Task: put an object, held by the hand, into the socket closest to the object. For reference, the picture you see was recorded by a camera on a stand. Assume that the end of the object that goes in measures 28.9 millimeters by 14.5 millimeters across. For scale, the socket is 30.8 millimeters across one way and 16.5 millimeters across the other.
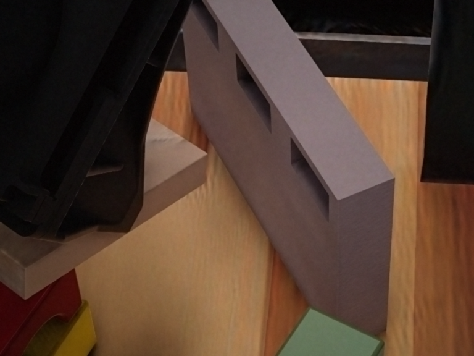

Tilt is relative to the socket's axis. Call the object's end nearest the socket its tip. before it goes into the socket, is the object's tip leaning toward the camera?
no

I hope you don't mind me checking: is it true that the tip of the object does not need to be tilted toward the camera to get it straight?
No

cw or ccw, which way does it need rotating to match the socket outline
cw

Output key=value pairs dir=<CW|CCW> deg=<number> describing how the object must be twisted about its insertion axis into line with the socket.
dir=CW deg=4

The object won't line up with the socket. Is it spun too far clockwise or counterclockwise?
It's spun 4° too far counterclockwise.

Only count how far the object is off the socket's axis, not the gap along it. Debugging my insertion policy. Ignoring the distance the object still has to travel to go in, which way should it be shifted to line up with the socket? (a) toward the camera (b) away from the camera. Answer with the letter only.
b

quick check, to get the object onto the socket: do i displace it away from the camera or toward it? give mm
away from the camera, 7.5 mm

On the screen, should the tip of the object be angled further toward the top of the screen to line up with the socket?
No

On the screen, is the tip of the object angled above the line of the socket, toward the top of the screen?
Yes

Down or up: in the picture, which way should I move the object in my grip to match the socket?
up

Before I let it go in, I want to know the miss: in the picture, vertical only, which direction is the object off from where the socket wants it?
Down
